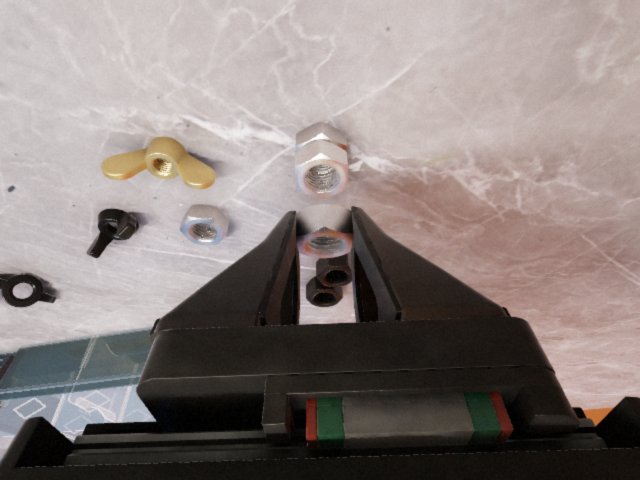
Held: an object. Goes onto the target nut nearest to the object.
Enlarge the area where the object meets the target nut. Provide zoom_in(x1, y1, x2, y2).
zoom_in(260, 130, 400, 270)
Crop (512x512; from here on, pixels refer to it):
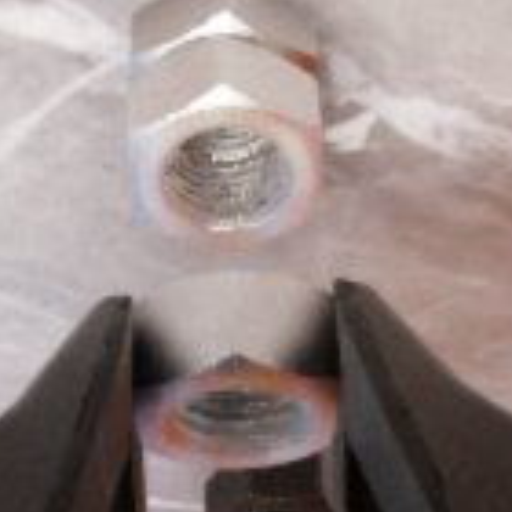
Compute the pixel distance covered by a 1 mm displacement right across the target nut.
8.2
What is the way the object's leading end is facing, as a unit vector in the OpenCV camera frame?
[-0.03, -0.89, 0.45]
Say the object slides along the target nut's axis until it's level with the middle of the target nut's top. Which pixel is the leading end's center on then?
[229, 163]
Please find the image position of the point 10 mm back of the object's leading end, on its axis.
[238, 409]
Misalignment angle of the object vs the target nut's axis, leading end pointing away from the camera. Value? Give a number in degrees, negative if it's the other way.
-14
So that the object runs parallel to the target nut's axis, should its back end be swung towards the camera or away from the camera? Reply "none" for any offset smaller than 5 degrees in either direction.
Towards
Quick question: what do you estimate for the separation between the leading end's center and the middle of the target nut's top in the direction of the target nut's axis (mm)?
27.1 mm
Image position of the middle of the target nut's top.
[225, 180]
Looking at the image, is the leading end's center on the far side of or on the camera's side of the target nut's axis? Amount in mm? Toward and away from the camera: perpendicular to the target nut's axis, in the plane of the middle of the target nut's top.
Camera's side, 2.5 mm
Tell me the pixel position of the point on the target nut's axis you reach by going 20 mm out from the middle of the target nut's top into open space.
[228, 296]
